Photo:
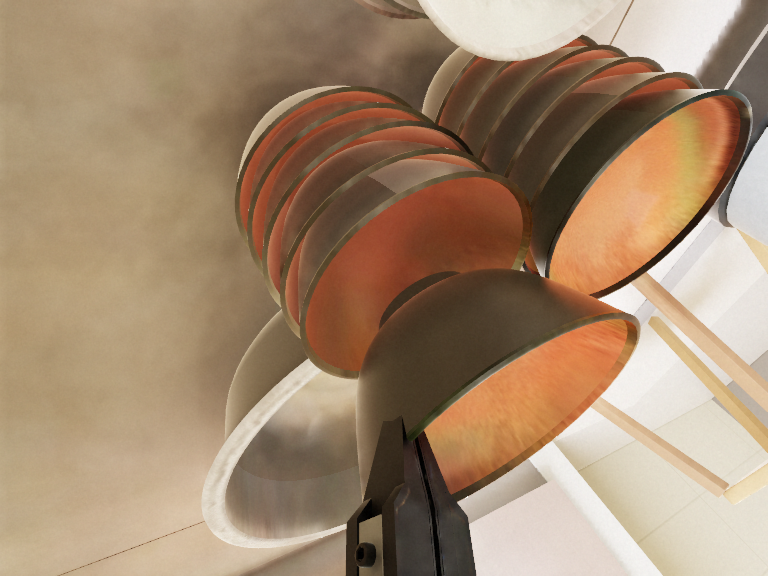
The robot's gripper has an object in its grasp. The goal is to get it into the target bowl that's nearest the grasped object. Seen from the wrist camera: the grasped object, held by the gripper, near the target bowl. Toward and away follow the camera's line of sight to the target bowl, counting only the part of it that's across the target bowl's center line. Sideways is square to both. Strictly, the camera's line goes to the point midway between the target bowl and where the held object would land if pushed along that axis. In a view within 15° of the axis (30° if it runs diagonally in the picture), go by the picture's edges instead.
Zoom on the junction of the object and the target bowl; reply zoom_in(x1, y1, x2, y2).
zoom_in(190, 40, 610, 460)
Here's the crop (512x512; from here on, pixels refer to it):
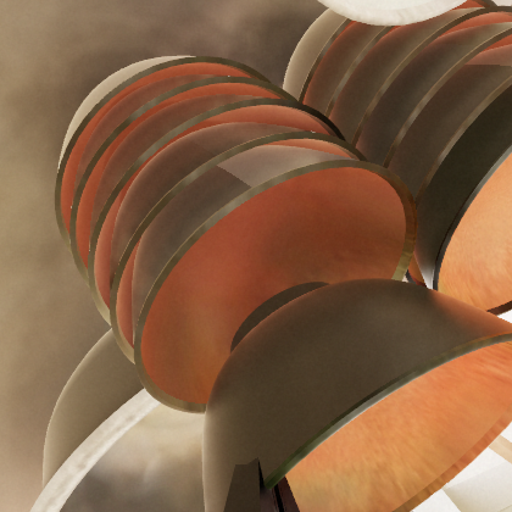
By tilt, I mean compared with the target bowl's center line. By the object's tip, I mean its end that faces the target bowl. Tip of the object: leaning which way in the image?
Right
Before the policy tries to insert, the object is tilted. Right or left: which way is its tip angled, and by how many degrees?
Right, 2 degrees
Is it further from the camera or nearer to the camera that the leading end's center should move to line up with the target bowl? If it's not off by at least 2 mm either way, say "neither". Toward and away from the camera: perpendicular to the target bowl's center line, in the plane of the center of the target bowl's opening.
Nearer
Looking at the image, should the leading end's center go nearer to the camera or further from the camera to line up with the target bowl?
Nearer
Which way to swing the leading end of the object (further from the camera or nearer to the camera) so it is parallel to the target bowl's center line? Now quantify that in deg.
0°
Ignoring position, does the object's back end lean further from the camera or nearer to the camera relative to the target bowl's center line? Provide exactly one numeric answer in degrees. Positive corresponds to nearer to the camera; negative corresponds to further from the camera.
0
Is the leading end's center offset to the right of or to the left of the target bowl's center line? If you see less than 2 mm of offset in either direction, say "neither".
Left
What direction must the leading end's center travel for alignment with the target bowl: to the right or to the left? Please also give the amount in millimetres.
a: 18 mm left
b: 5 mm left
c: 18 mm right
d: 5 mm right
d
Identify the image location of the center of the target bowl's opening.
(287, 306)
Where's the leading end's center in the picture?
(288, 330)
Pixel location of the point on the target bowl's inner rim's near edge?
(219, 218)
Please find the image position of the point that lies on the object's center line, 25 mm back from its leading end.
(322, 379)
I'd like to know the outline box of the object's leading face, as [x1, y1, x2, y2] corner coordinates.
[229, 280, 343, 374]
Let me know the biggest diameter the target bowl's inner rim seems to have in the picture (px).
315
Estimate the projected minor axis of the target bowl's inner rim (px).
180
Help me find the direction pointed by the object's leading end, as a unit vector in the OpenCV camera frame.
[-0.44, -0.66, 0.61]
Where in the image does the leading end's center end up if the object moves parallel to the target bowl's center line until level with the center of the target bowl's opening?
(281, 321)
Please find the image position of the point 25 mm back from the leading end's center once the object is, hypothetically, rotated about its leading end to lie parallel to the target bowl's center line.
(325, 377)
